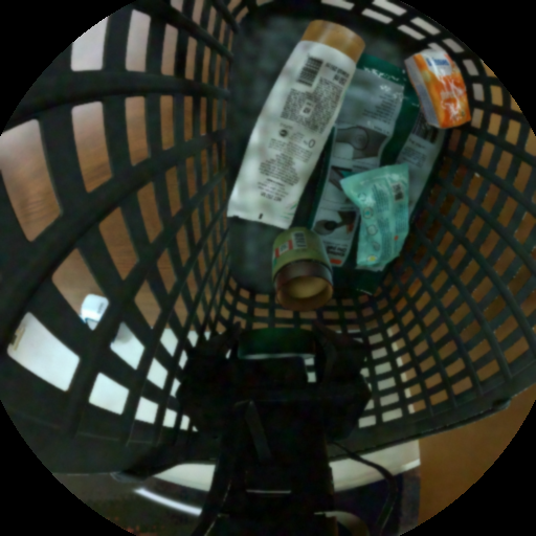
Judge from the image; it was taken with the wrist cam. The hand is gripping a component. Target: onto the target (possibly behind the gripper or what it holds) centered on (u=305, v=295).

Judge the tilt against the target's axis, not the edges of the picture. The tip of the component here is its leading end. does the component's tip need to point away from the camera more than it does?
yes
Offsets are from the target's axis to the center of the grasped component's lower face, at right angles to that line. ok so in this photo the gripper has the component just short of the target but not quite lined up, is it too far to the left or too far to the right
too far to the left
